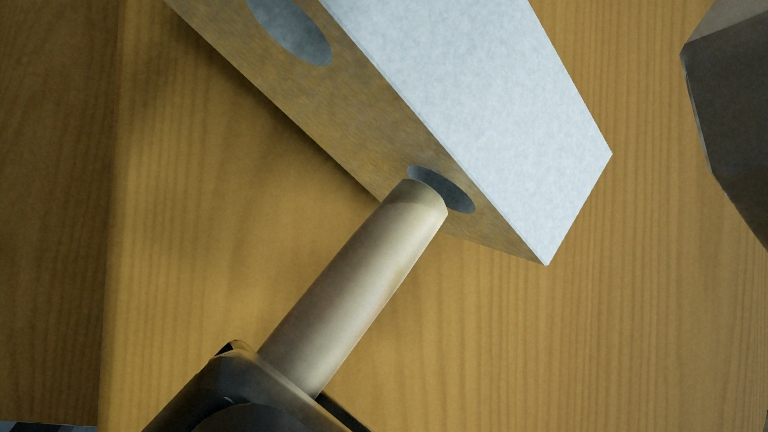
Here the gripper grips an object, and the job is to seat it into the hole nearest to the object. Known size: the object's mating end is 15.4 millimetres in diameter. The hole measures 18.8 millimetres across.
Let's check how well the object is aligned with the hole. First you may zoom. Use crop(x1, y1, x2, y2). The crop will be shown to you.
crop(200, 90, 520, 410)
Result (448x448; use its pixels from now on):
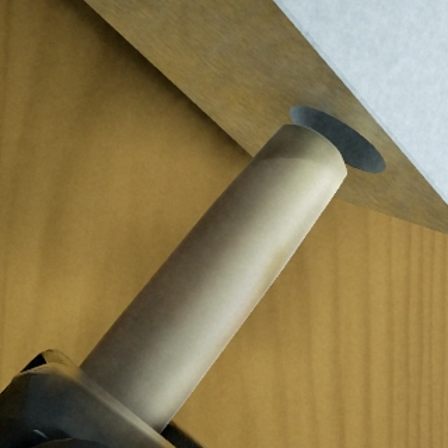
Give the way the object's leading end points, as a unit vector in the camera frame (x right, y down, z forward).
[0.61, -0.76, 0.21]
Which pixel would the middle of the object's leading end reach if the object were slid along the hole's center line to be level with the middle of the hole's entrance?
(326, 133)
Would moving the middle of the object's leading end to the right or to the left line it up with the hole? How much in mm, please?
2.1 mm right
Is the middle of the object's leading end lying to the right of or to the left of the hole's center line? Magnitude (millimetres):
2.1 mm left
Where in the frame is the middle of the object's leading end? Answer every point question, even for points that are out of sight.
(320, 142)
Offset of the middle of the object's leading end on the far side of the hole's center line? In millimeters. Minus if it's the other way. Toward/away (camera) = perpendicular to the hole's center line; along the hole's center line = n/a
-0.2
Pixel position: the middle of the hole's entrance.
(336, 140)
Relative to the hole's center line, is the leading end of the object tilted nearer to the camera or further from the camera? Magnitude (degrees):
1° further
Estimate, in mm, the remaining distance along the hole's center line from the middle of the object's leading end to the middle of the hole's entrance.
1.9 mm
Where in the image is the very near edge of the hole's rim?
(347, 125)
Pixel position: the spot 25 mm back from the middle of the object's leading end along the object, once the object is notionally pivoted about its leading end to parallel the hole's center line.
(237, 267)
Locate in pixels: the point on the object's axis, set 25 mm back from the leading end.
(228, 260)
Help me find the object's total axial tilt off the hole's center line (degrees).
4
